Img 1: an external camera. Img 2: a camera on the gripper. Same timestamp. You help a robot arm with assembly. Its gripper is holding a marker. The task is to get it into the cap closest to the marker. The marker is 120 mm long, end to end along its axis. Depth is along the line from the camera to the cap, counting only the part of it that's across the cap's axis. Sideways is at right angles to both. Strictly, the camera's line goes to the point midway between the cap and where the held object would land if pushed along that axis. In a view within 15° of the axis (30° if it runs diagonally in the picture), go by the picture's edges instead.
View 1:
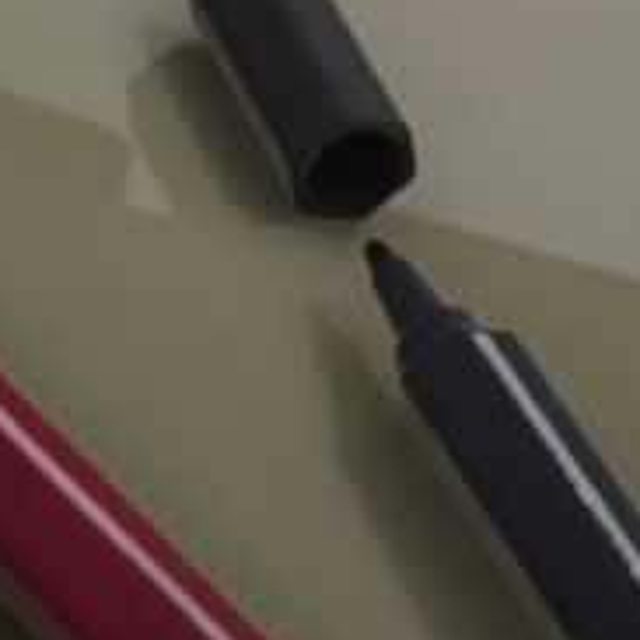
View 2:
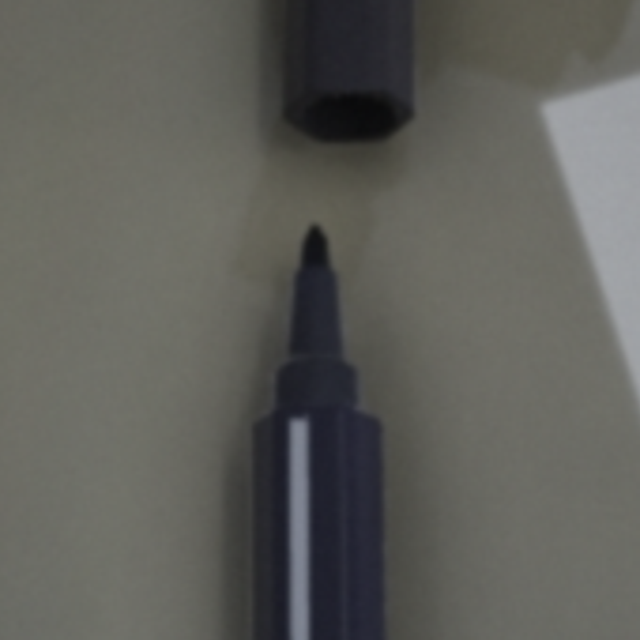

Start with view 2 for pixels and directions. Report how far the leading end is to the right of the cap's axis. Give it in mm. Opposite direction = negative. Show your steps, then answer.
Leading end at (315, 223), cap at (348, 117)
Gap along the axis ≈ 9.6 mm
Pushed straight in, it lands at (315, 116)
Its miss has a component of 33.6 px to the left
Scale that way ≈ 11.55 px/mm
Offset = 33.6 / 11.55 = 2.9 mm
Answer: -2.9
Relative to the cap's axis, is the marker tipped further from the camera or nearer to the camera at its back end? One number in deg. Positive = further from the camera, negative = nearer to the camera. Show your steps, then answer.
If it were straight, the marker would be seen about 68° from end-on
It's seen about 65° from end-on
Its back end leans 68 - 65 = 3° nearer to the camera, so its leading end points further from the camera
Answer: -3
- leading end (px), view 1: (368, 240)
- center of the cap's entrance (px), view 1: (355, 171)
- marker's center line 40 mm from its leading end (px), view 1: (588, 566)
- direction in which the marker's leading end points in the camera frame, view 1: [-0.40, -0.58, 0.71]
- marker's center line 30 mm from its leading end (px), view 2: (318, 566)
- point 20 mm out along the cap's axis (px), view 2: (348, 342)
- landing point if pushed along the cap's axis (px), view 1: (325, 164)
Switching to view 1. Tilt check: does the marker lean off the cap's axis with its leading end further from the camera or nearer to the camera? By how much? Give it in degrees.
further, 2°
